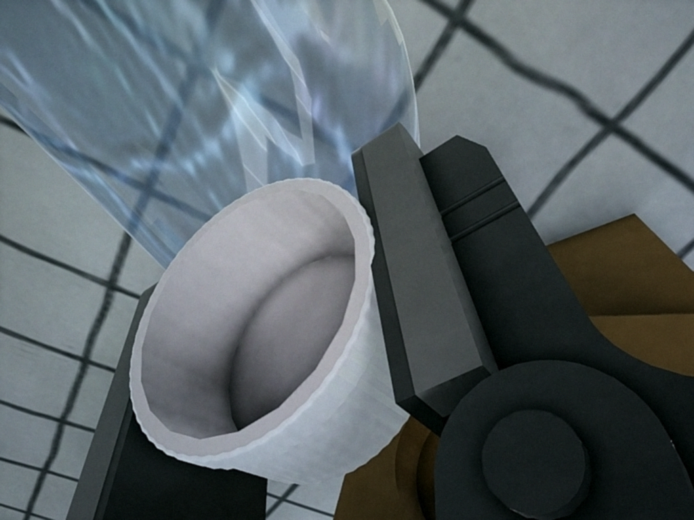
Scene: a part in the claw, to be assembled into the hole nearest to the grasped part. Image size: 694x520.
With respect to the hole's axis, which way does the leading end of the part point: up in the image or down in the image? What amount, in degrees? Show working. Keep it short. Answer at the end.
Leading end at (323, 356)
10 mm back along its center line: (276, 324)
If it were straight, that would be at (275, 316)
The difference has a component of 7.8 px down in the image
At about 7.15 px/mm, that's 7.8 / 7.15 = 1.1 mm
Its tail end leans asin(1.1 / 10) = 6° that way, so its leading end points up in the image
So: 6 degrees up
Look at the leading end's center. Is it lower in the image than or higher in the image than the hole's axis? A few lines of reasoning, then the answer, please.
Leading end at (323, 356), hole at (469, 458)
Gap along the axis ≈ 47.1 mm
Pushed straight in, it lands at (463, 469)
Its miss has a component of 9.5 px down in the image
Scale that way ≈ 5.44 px/mm
Offset = 9.5 / 5.44 = 1.7 mm
So: lower
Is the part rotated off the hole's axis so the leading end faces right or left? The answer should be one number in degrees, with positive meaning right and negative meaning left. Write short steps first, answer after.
Leading end at (323, 356)
10 mm back along its center line: (276, 324)
If it were straight, that would be at (275, 316)
The difference has a component of 1.7 px right
At about 7.4 px/mm, that's 1.7 / 7.4 = 0.2 mm
Its tail end leans asin(0.2 / 10) = 1° that way, so its leading end points left
So: -1
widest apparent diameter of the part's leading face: 248 px
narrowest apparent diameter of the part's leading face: 188 px
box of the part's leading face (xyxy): [230, 253, 437, 486]
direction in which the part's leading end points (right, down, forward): [0.51, 0.50, 0.70]
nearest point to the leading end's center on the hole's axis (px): (334, 340)
